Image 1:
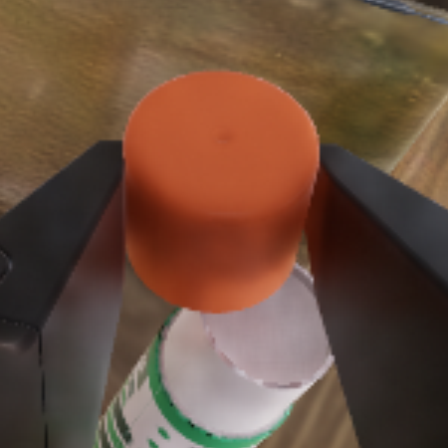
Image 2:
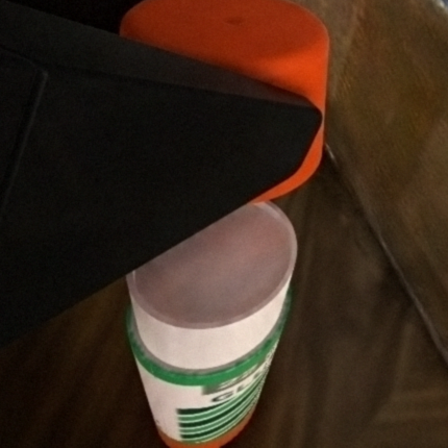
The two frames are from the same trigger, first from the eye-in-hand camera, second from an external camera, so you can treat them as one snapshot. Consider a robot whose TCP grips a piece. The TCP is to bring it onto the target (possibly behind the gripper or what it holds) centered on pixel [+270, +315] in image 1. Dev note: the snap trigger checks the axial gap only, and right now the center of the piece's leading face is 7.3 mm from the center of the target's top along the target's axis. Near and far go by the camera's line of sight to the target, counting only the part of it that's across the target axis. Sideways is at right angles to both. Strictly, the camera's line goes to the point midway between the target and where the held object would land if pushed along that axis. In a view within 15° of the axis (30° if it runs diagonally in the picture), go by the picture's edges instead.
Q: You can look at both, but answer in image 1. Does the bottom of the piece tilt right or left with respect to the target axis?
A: right

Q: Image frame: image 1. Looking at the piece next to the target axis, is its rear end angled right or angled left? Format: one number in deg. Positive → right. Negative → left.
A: -13.7

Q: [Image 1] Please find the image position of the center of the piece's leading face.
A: x=211, y=235

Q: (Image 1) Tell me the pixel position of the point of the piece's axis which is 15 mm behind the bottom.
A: x=218, y=174

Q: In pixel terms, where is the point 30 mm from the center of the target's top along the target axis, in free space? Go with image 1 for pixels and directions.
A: x=360, y=213

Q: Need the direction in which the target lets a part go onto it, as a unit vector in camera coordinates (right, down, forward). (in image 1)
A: [-0.29, 0.61, 0.73]

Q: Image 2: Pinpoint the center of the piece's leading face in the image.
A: x=239, y=150

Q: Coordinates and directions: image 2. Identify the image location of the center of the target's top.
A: x=218, y=251

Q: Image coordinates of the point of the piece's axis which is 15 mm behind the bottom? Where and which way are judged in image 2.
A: x=235, y=72

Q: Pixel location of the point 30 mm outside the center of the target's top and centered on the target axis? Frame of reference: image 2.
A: x=225, y=131

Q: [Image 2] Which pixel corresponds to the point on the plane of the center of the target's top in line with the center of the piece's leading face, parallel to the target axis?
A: x=236, y=175

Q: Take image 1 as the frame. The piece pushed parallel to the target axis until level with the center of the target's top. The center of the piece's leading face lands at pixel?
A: x=196, y=259

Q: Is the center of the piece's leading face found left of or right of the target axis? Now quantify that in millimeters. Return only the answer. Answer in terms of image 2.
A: 1.8 mm right

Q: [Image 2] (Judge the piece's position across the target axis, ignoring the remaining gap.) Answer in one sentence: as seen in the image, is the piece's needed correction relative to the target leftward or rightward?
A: Its needed correction is leftward.

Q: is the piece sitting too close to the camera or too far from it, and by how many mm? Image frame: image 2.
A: too far from the camera, 14.1 mm

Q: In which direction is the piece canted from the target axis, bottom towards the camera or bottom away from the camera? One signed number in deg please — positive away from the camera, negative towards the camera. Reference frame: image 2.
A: -14.7
